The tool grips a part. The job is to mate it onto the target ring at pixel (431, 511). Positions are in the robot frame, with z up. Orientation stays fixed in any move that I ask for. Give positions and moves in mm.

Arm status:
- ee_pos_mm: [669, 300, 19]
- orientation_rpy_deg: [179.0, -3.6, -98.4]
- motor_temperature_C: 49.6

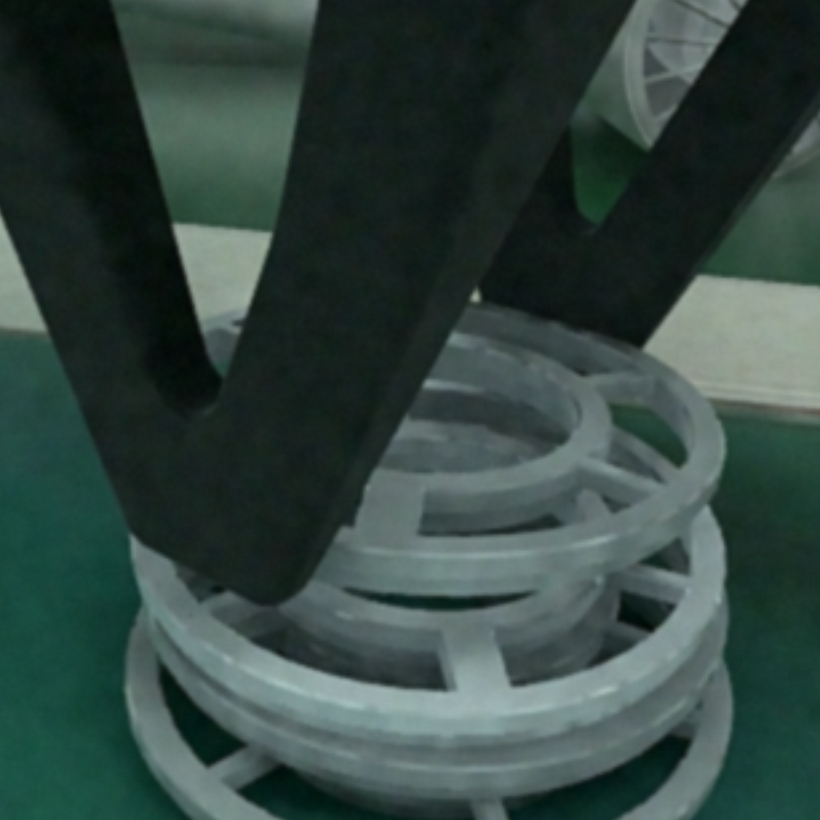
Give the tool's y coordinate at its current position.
300 mm

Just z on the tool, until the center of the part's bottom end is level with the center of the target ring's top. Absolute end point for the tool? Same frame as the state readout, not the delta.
[669, 300, 13]

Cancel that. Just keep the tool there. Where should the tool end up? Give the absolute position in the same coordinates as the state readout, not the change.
[669, 300, 19]
